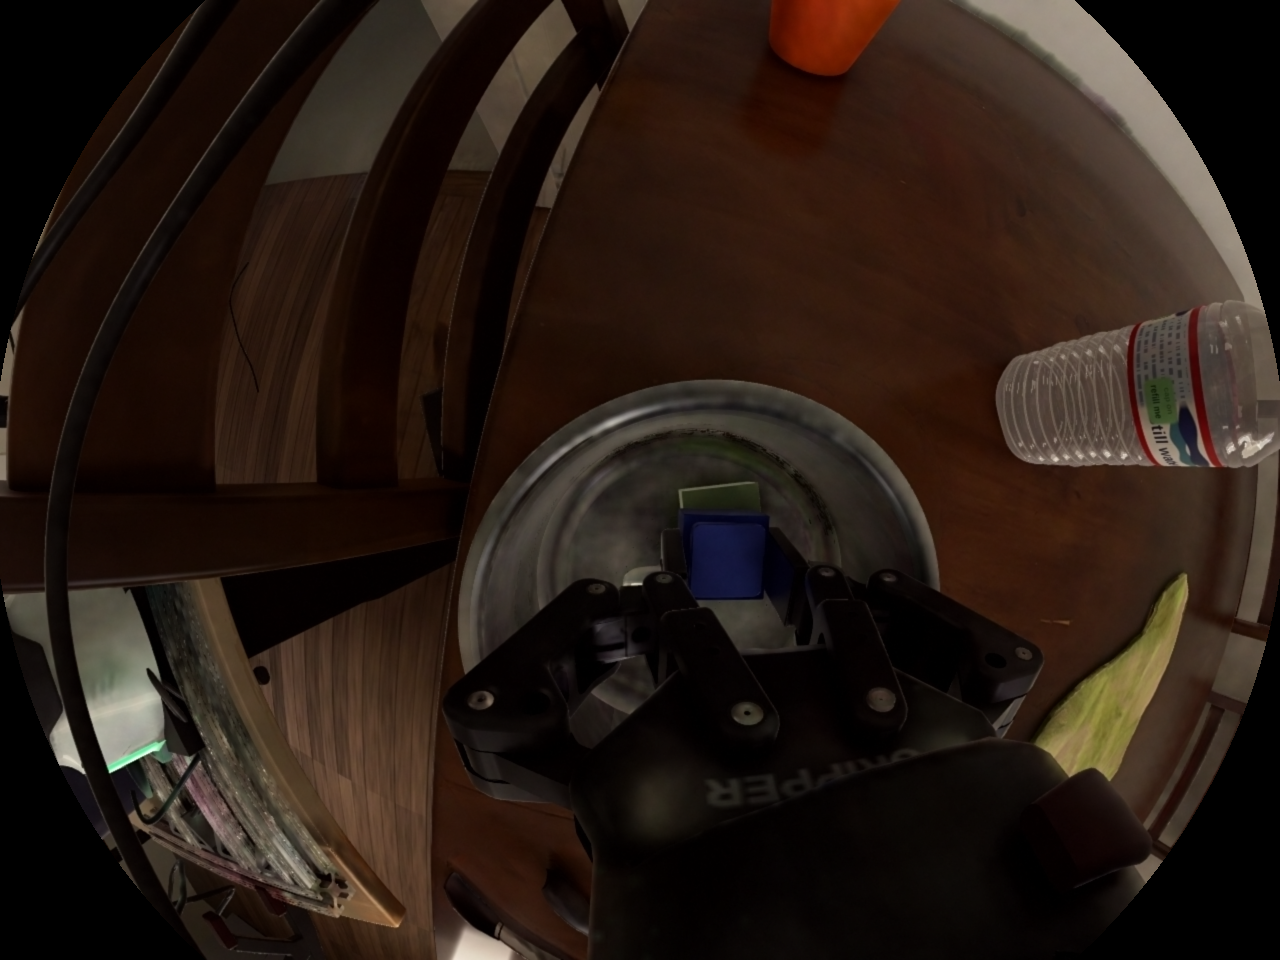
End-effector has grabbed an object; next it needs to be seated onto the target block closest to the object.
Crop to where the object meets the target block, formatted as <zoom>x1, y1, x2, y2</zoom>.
<zoom>570, 430, 790, 650</zoom>
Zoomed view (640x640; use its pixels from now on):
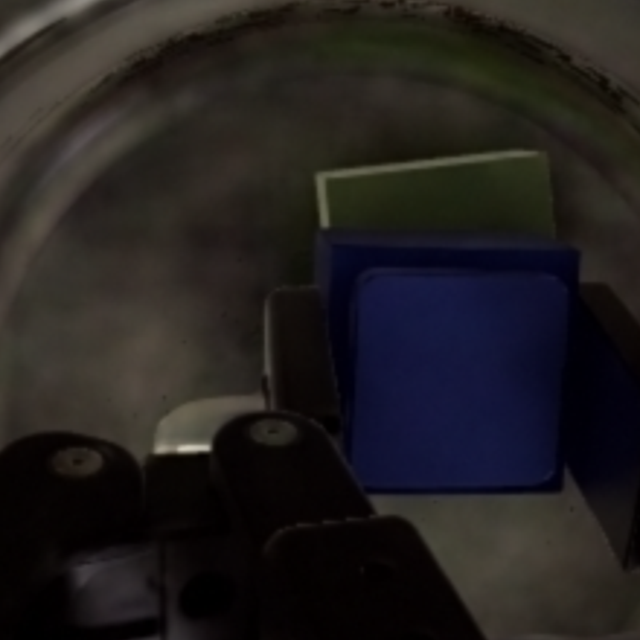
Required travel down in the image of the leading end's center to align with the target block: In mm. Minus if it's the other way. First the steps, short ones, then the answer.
Leading end at (424, 343), target block at (449, 280)
Gap along the axis ≈ 1.1 mm
Pushed straight on, it lands at (423, 342)
Its miss has a component of 61.9 px down in the image
Scale that way ≈ 7.13 px/mm
Offset = 61.9 / 7.13 = 8.7 mm
Answer: -8.7
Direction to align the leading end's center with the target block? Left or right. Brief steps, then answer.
Leading end at (424, 343), target block at (449, 280)
Gap along the axis ≈ 1.1 mm
Pushed straight on, it lands at (423, 342)
Its miss has a component of 24.4 px left
Scale that way ≈ 7.11 px/mm
Offset = 24.4 / 7.11 = 3.4 mm
Answer: Right
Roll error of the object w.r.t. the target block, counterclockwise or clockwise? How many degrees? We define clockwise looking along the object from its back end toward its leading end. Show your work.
Across its leading end, its midline runs from (417, 453) to (430, 229)
Matched to the target block, that would run from (433, 452) to (414, 230)
So it's rolled about 8° clockwise
Answer: 8° clockwise
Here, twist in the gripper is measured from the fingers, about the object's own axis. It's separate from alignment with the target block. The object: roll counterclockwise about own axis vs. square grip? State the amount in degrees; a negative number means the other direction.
-1
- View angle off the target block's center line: 12°
